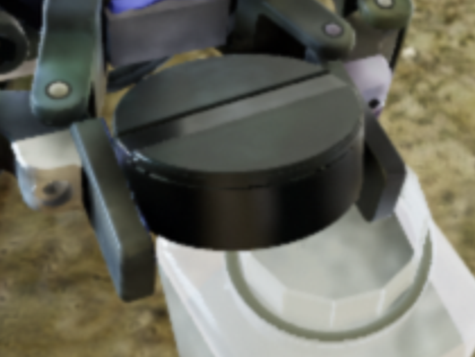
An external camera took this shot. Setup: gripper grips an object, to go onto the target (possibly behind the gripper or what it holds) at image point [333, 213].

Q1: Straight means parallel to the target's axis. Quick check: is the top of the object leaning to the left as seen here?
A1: Yes.
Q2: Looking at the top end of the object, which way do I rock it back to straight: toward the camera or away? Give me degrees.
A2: Toward the camera, 27°
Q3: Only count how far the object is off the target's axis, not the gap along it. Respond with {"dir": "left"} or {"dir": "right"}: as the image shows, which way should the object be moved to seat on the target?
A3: {"dir": "right"}
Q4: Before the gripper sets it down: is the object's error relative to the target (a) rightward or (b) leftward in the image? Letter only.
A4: b
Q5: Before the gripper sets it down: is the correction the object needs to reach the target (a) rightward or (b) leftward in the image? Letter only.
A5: a
